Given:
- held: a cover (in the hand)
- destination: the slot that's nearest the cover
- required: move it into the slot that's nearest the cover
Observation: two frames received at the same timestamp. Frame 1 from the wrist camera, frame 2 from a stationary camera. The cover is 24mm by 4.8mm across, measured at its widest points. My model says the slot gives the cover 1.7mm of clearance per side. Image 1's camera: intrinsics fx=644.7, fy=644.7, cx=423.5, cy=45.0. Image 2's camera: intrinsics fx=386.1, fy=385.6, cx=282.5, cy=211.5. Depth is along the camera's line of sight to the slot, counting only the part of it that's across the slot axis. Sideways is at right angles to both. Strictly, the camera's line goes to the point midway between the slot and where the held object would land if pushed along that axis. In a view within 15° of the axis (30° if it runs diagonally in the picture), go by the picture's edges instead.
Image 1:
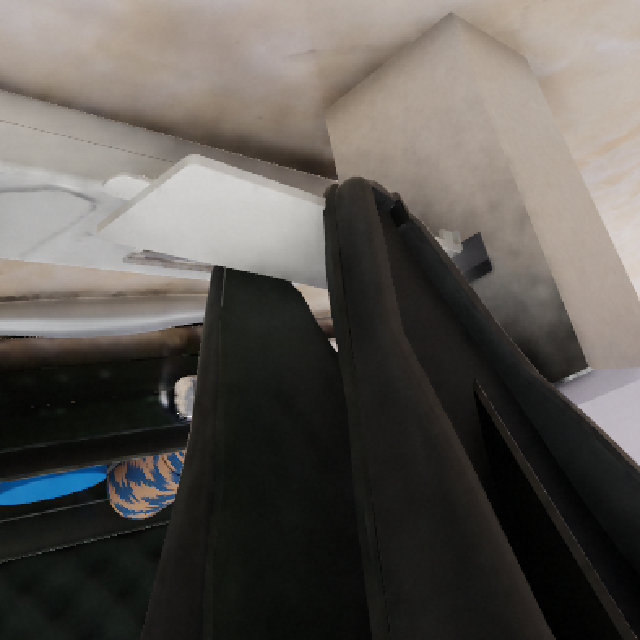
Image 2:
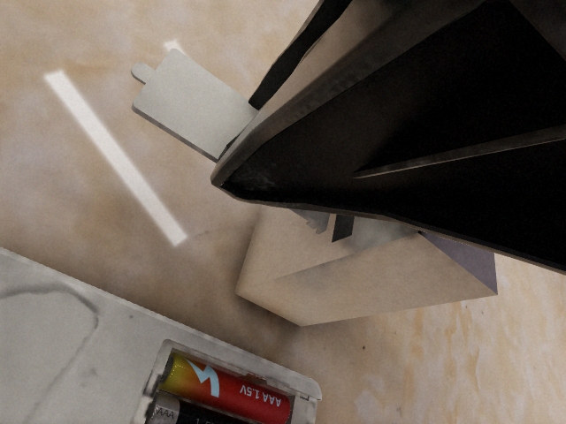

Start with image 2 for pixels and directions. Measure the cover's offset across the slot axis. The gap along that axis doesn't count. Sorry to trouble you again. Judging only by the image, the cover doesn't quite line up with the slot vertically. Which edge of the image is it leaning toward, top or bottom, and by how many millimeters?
Bottom, 2.5 mm
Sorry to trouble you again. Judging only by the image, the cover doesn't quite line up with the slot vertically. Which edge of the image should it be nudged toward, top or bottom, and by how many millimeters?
Top, 2.5 mm
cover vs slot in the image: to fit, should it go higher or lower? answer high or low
high
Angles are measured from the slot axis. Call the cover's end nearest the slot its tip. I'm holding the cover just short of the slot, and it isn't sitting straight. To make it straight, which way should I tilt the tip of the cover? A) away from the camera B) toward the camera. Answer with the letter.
A
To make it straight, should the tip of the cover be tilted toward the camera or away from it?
The tip should be tilted 5° away from the camera.
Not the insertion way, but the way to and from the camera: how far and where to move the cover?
1.4 mm closer to the camera
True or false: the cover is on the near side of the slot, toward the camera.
False
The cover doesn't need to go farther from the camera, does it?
No, it doesn't.
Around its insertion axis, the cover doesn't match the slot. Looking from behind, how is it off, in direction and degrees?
Clockwise by 2°
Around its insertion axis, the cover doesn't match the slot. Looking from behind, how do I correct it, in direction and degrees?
Counter-clockwise by 2°
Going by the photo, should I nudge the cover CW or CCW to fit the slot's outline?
Nudge it 2° CCW.
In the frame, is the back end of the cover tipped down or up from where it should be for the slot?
down
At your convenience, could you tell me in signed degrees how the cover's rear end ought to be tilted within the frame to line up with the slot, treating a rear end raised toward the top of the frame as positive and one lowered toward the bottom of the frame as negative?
+2°
